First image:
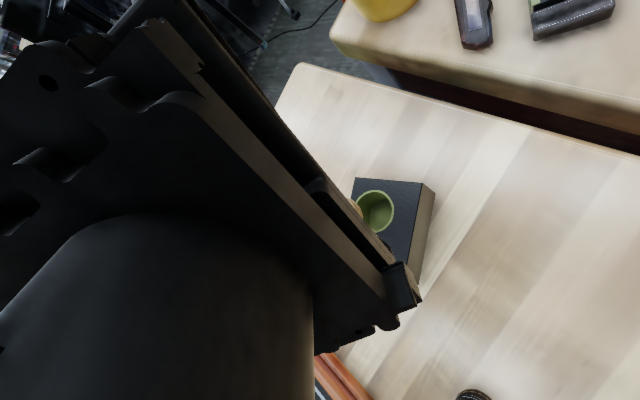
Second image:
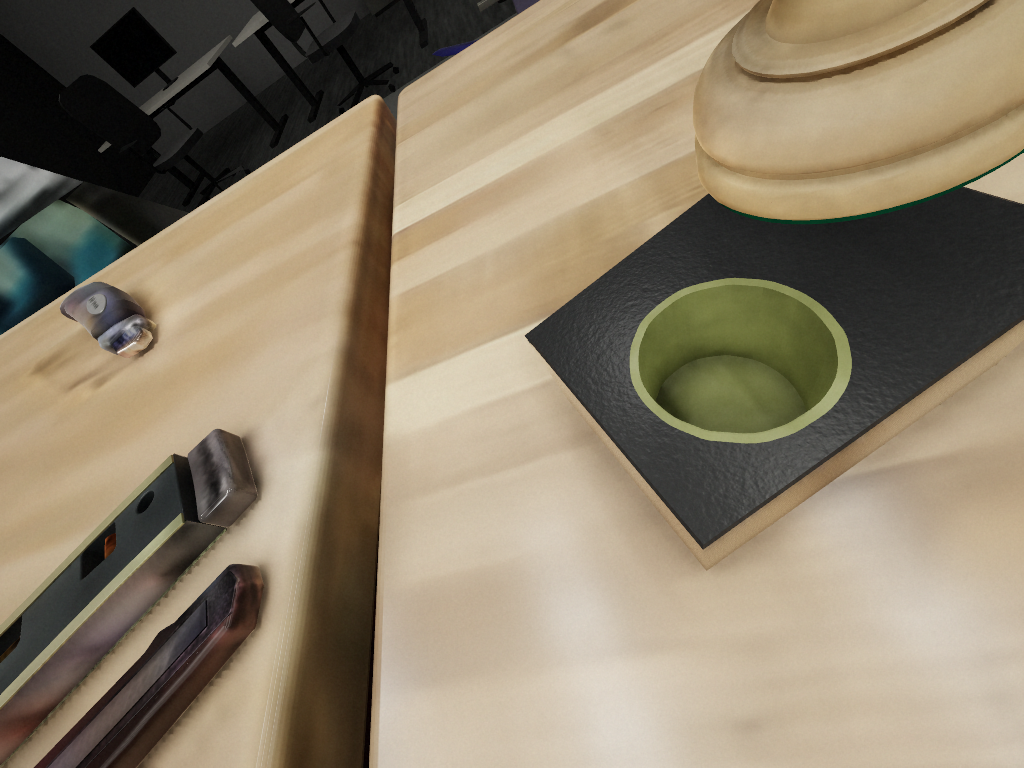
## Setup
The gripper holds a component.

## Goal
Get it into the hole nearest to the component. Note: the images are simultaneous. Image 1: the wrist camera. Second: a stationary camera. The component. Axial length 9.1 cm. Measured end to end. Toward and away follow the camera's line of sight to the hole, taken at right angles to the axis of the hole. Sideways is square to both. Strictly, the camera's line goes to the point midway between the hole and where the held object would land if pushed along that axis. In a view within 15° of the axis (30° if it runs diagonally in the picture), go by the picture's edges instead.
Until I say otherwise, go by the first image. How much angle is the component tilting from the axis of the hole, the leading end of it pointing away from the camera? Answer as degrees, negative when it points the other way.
5
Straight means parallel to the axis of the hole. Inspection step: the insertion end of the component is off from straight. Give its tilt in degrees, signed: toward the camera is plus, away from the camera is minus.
-5°
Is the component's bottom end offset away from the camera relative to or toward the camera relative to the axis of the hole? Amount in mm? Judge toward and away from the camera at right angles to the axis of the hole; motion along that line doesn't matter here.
away, 1.6 mm
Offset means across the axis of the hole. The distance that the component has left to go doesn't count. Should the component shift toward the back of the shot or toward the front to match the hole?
Toward the front
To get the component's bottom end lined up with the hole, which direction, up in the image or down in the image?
up
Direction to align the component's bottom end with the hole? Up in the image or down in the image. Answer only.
up
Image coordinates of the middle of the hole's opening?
(372, 211)
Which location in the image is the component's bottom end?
(343, 219)
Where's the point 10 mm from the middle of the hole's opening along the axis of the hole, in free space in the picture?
(367, 209)
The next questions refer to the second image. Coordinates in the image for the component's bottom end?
(850, 120)
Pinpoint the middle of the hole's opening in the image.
(727, 352)
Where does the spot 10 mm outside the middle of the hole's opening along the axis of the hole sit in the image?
(729, 320)
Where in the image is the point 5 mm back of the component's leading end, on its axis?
(855, 73)
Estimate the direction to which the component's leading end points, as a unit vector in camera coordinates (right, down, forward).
[0.52, 0.46, 0.72]
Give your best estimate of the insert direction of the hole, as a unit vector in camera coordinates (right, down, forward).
[0.41, 0.46, 0.79]
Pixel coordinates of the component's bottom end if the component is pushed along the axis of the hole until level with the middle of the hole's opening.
(795, 320)
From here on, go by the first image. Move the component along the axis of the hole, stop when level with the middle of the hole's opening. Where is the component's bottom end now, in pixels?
(366, 225)
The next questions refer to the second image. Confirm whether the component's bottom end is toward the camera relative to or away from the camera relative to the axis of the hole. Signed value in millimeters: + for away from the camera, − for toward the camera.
7.9
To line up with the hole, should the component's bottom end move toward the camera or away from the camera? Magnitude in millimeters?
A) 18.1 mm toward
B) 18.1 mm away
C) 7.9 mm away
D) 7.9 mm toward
D
